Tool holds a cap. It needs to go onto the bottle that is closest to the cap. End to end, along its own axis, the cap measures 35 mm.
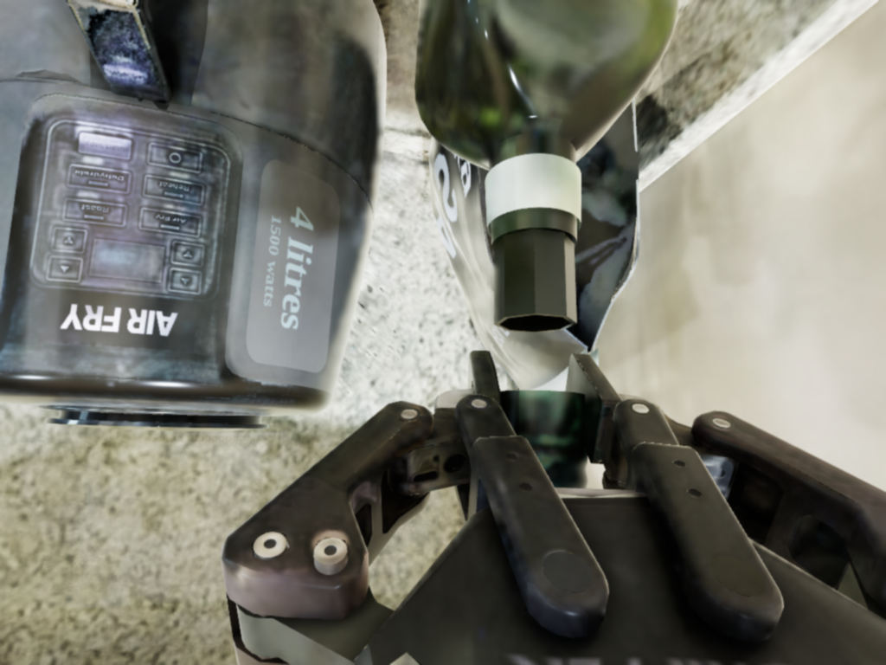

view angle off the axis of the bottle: 76°
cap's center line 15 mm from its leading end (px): x=536, y=441
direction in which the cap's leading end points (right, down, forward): [0.03, -0.98, 0.21]
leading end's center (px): x=536, y=394
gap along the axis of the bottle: 21.1 mm
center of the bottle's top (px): x=534, y=323
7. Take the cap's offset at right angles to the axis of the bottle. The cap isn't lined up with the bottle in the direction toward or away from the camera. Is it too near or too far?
Too far
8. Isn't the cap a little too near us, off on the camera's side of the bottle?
No
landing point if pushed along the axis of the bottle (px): x=535, y=331
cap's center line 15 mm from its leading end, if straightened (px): x=537, y=441
